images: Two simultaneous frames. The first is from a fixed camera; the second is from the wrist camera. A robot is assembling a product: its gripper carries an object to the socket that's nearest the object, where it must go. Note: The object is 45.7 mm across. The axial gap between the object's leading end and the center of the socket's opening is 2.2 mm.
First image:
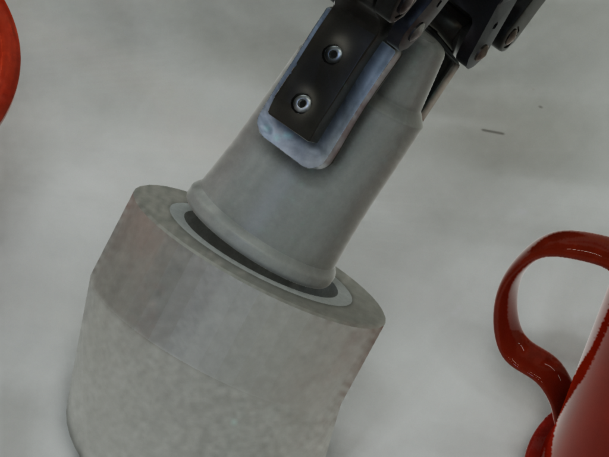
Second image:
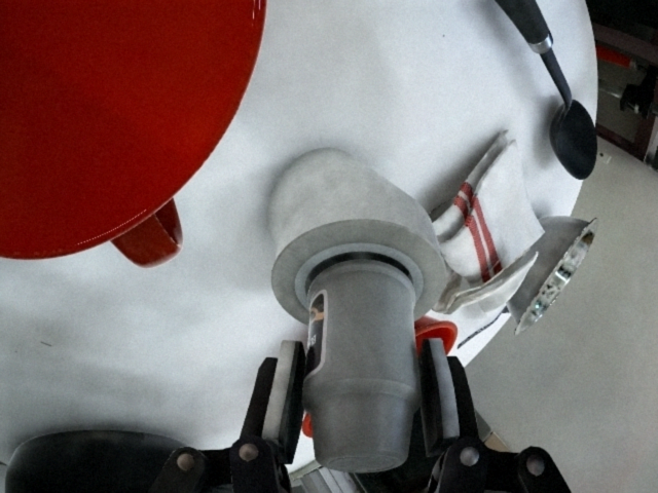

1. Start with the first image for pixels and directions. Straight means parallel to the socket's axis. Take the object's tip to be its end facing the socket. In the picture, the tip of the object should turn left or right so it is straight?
right
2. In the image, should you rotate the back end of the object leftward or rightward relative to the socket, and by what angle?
Leftward, 5.7°
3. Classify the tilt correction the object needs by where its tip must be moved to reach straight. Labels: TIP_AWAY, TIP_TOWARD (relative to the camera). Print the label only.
TIP_TOWARD
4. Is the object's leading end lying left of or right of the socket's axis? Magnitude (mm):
left, 2.7 mm
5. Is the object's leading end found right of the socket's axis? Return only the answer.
no
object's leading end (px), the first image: (256, 241)
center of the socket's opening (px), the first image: (261, 253)
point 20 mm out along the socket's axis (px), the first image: (296, 188)
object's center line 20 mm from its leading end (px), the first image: (297, 180)
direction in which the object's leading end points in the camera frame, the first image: [-0.55, 0.81, 0.22]
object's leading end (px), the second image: (361, 298)
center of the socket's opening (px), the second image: (359, 290)
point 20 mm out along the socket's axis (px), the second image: (360, 330)
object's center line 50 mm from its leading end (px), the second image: (363, 405)
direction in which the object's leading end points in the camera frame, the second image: [0.05, -0.59, 0.80]
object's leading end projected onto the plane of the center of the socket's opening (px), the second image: (361, 294)
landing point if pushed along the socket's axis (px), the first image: (252, 248)
